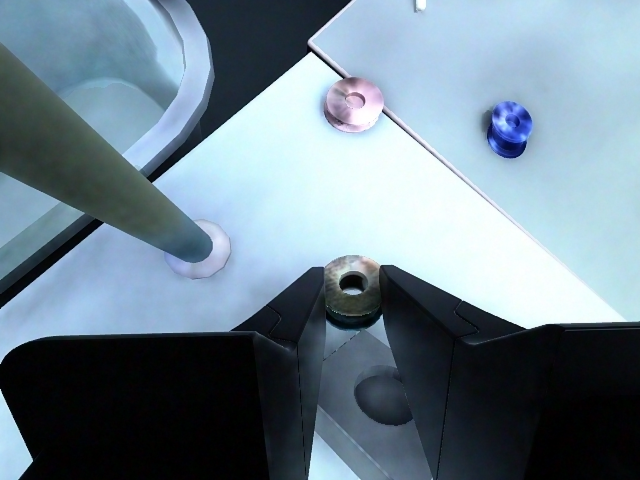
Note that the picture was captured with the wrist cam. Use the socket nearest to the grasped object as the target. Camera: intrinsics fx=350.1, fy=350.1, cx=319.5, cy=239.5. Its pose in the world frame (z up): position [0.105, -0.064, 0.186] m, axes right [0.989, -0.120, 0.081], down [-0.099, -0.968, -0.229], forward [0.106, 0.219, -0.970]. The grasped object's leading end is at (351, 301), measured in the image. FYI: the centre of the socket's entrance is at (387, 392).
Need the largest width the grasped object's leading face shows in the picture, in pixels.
67

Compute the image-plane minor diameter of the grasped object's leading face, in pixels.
58

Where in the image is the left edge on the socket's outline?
(354, 384)

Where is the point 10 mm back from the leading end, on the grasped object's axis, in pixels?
(351, 285)

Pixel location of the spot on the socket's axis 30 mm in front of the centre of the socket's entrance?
(400, 337)

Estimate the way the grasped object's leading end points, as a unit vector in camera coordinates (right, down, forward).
[0.09, 0.64, 0.77]

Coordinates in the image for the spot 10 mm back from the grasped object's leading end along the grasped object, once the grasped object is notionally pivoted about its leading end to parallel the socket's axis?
(354, 278)

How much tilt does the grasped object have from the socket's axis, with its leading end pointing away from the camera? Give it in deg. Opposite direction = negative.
18

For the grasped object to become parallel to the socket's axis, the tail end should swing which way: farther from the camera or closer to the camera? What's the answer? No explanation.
farther

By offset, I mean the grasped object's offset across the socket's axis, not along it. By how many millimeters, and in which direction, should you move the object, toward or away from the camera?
8 mm toward the camera

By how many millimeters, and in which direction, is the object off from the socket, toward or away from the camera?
8 mm away from the camera

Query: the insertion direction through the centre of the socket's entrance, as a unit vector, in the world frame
[-0.06, -0.68, -0.73]

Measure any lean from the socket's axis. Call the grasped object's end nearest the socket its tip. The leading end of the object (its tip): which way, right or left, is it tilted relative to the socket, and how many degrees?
Right, 3°

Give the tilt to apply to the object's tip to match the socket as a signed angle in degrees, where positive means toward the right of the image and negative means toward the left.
-3°

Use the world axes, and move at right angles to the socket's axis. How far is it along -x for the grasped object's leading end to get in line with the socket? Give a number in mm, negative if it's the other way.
-13
